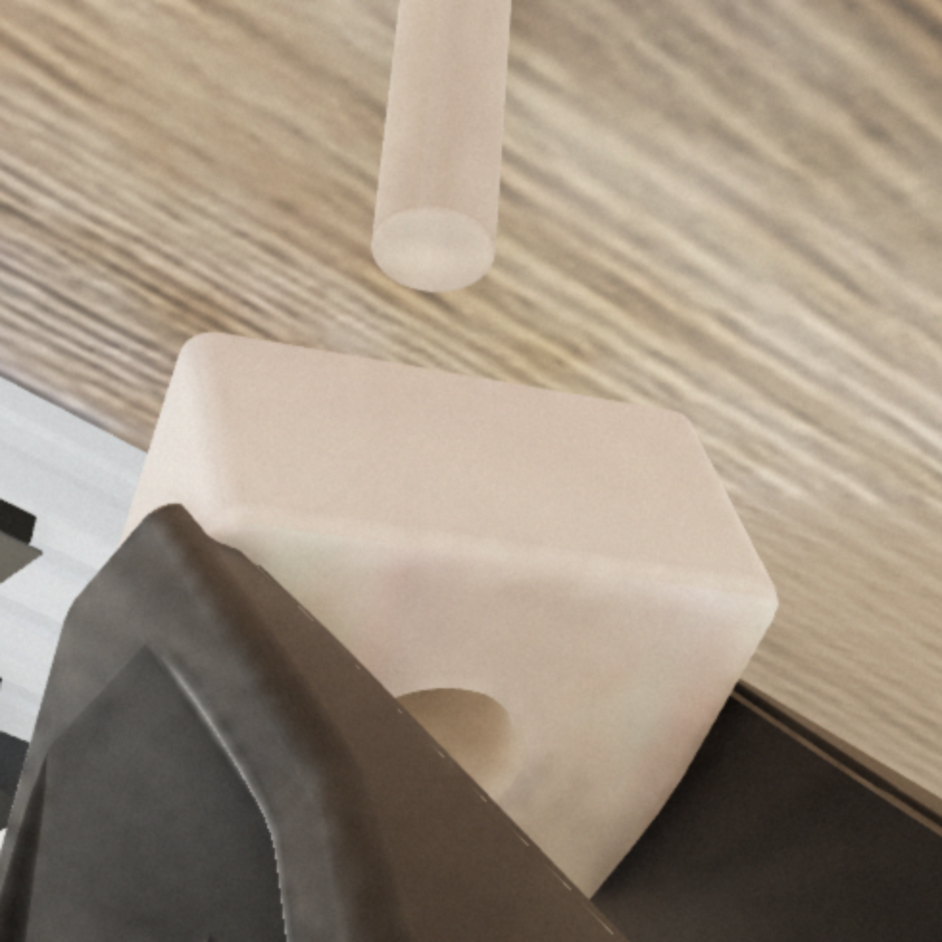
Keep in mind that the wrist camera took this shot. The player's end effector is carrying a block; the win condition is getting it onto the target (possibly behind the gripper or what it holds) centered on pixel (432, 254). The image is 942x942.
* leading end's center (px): [371, 569]
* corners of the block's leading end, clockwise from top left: [188, 323], [699, 413], [519, 767], [59, 716]
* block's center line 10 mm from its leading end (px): [404, 690]
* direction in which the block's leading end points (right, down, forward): [-0.16, -0.58, 0.80]
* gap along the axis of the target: 31 mm
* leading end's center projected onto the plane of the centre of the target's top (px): [411, 186]
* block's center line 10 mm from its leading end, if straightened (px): [355, 722]

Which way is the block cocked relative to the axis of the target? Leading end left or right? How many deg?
left, 14 deg

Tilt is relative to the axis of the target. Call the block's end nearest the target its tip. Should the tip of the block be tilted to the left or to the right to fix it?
The tip should be tilted to the right.

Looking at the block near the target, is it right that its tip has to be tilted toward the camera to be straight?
Yes

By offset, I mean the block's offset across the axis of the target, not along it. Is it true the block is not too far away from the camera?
Yes

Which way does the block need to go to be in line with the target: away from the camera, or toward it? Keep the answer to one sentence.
It needs to go away from the camera.

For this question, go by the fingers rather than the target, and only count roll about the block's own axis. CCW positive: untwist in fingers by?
-10°

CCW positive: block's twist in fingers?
+10°

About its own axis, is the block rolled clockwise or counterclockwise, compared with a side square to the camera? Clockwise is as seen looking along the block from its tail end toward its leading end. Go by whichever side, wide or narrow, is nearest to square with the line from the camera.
clockwise
